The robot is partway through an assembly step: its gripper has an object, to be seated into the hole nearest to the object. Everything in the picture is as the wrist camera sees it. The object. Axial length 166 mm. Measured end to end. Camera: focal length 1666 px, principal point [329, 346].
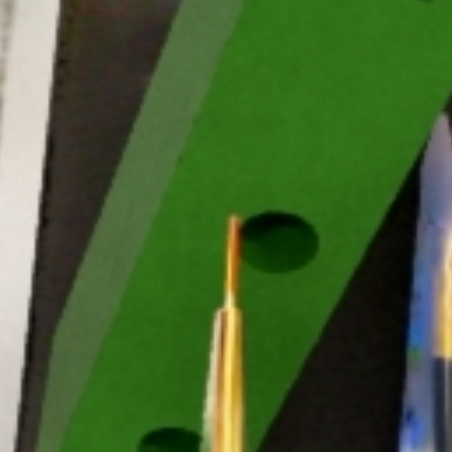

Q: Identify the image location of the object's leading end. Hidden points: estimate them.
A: [234, 218]
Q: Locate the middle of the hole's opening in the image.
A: [276, 242]
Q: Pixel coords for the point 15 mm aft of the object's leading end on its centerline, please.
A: [229, 327]
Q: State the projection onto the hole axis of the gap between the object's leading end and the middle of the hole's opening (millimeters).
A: 7.3
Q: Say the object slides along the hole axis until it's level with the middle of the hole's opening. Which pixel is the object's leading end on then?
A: [237, 178]
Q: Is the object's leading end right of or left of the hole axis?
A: Left
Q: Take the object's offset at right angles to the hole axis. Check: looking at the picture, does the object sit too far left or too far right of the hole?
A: Too far left
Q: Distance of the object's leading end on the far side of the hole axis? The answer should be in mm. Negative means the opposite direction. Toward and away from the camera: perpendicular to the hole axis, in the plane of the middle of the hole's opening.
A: -10.5
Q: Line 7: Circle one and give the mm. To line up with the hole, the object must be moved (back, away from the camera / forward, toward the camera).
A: Back, away from the camera, 10.5 mm
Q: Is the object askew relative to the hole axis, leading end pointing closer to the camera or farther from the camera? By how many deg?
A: 14° closer
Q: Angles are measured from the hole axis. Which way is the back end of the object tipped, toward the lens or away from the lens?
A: Away from the lens
